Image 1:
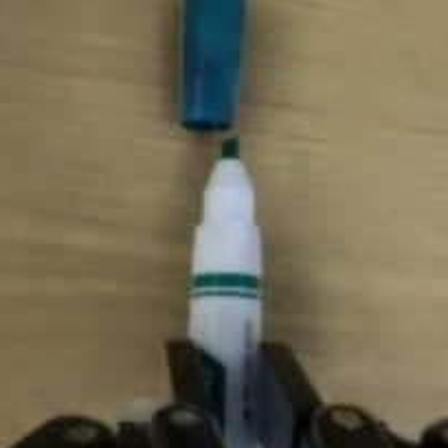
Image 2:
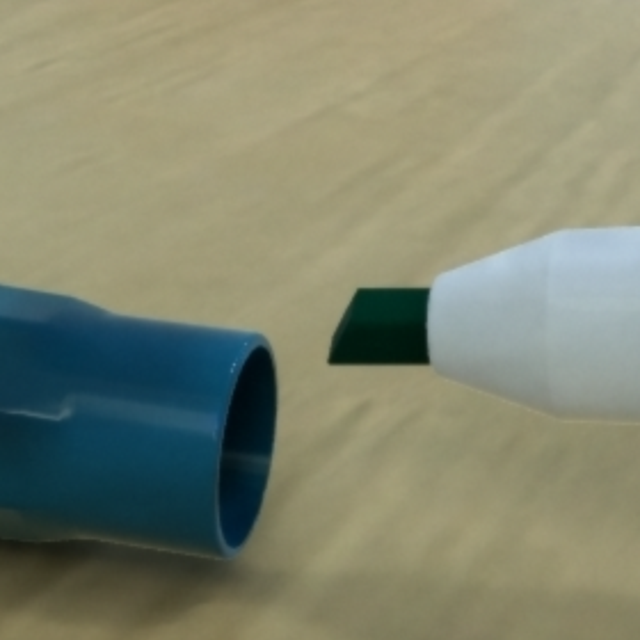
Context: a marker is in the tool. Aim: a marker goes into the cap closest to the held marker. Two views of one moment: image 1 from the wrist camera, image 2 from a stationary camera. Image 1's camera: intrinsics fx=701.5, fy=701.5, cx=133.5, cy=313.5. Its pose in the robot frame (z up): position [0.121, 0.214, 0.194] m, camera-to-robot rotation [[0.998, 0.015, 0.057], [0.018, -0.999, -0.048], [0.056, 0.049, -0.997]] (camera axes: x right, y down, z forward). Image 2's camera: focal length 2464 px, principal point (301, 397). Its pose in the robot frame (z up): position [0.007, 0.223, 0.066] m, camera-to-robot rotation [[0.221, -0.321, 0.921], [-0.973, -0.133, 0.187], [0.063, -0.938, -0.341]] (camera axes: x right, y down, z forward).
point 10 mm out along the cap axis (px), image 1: (204, 164)
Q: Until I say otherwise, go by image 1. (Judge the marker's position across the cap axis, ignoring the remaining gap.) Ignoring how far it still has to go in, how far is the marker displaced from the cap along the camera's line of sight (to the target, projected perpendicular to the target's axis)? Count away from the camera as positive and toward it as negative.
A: -5.1 mm
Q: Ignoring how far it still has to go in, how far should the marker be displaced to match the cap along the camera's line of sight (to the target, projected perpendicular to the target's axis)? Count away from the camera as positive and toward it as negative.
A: +5.1 mm
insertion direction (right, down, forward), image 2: [-0.96, -0.13, 0.23]
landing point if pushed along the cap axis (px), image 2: (276, 329)
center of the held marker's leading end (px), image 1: (231, 135)
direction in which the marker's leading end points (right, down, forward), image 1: [0.04, -0.99, 0.10]
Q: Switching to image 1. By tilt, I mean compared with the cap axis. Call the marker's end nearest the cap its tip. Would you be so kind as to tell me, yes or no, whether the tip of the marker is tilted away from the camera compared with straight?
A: Yes
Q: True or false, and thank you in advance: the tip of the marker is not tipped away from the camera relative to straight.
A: False
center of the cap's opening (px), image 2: (247, 446)
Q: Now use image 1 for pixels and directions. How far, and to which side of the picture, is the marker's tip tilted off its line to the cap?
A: 2° to the left
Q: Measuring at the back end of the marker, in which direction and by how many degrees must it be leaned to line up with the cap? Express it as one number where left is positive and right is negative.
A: +2°
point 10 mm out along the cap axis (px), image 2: (401, 468)
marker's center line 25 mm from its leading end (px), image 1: (229, 231)
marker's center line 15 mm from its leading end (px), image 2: (556, 335)
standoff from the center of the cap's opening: 3.3 mm
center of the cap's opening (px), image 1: (206, 126)
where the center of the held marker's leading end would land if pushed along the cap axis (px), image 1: (232, 122)
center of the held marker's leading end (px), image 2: (325, 335)
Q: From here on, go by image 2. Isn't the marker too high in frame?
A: Yes
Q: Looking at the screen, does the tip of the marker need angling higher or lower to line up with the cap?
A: Higher
